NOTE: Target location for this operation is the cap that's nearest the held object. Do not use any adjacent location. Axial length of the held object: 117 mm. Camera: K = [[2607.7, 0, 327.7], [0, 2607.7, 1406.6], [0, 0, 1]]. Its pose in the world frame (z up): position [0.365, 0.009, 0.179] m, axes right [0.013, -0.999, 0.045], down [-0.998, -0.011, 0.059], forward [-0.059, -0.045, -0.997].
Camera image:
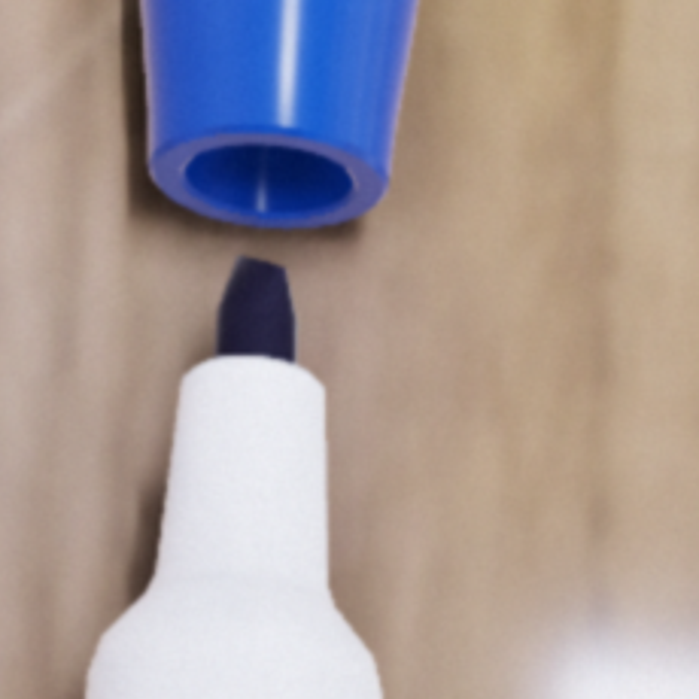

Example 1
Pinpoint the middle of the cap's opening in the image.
(268, 182)
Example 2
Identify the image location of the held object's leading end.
(253, 246)
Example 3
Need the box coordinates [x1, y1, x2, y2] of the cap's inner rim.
[186, 146, 352, 216]
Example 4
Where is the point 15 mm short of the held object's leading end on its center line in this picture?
(238, 490)
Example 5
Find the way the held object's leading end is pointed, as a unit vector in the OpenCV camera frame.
[0.06, -1.00, 0.01]
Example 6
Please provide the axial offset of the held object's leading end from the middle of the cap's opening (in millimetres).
6.2
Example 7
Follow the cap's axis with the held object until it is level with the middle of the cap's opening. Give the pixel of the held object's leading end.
(258, 143)
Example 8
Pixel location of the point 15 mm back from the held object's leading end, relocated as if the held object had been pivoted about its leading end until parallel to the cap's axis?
(238, 495)
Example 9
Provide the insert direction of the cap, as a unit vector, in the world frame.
[1.00, -0.05, 0.00]
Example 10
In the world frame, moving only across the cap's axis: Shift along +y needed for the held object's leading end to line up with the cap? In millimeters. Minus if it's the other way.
-0.7
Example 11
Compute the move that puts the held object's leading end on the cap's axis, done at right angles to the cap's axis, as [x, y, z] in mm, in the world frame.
[0.0, -0.7, -5.8]
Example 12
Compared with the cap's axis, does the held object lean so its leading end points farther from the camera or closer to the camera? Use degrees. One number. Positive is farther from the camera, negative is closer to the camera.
4
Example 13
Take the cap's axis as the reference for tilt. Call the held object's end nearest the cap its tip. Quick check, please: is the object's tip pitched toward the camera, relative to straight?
No
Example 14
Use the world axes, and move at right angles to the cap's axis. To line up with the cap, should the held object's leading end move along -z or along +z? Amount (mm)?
5.8 mm -z
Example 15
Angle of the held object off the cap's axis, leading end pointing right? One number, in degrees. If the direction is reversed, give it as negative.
0
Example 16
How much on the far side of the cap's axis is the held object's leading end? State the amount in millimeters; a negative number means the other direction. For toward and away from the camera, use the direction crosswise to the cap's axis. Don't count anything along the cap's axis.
-5.8
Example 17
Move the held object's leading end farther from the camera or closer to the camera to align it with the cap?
farther
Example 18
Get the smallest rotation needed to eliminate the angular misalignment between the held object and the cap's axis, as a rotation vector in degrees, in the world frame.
[0, -4, 0]
